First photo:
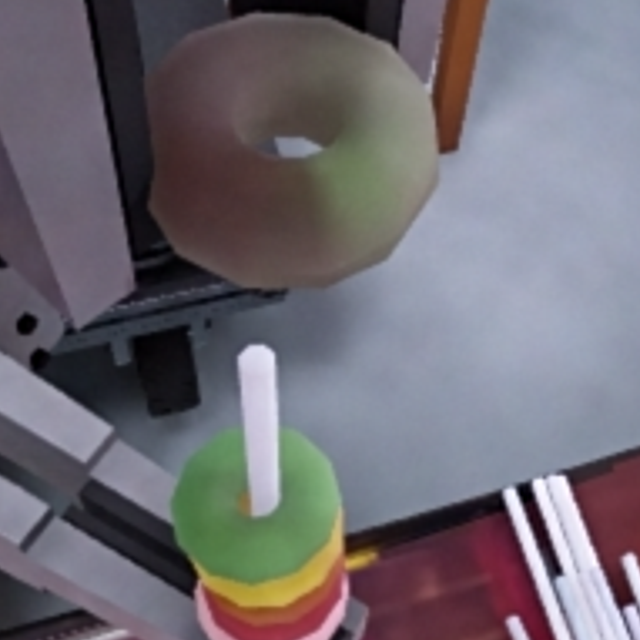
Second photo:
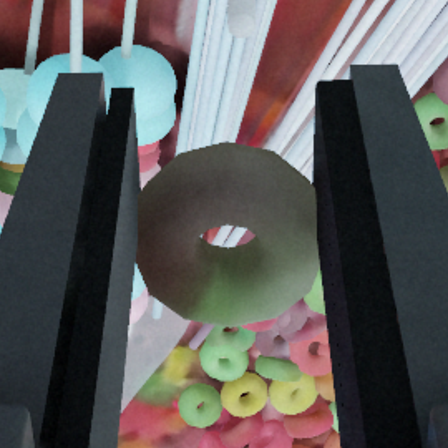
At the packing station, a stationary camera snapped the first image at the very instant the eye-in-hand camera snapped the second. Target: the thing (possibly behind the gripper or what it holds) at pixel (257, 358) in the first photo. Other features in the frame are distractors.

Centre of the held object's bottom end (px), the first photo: (286, 187)
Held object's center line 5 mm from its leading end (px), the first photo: (288, 133)
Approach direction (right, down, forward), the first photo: [-0.13, 0.58, 0.80]
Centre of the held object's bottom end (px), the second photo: (227, 212)
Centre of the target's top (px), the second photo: (242, 26)
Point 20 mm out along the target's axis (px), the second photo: (243, 116)
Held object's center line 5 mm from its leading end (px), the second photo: (228, 244)
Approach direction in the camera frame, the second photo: [0.08, -0.58, 0.81]
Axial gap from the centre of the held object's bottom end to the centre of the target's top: 29 mm
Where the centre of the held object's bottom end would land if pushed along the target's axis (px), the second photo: (228, 67)
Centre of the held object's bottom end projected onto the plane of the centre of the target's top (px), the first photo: (284, 407)
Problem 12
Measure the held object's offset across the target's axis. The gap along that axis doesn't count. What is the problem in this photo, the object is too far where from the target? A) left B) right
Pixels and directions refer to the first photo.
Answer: B
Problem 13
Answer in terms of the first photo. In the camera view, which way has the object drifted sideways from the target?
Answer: To the right
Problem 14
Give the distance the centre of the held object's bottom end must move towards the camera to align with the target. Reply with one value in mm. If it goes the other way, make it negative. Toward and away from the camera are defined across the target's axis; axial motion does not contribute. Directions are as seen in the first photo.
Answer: -5
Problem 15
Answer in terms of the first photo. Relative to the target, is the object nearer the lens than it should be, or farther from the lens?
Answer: Nearer
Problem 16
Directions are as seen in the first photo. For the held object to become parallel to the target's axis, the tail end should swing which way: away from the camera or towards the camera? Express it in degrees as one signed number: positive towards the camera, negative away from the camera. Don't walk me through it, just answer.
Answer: 0
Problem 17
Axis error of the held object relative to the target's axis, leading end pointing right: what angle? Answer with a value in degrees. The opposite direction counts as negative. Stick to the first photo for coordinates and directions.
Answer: -1
